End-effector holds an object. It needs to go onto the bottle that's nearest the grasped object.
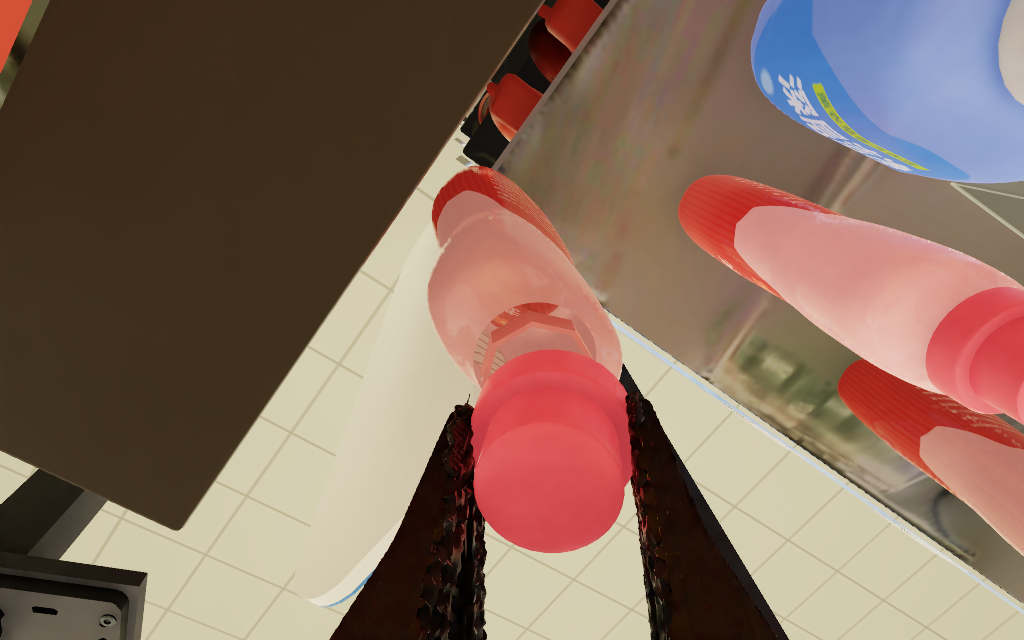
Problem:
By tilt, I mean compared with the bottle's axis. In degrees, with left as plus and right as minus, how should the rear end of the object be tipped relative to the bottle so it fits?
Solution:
-9°
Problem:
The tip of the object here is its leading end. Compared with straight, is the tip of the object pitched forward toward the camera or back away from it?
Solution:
The tip is pitched back away from the camera.
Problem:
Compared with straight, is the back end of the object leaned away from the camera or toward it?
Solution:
Toward the camera
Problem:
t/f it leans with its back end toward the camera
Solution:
true
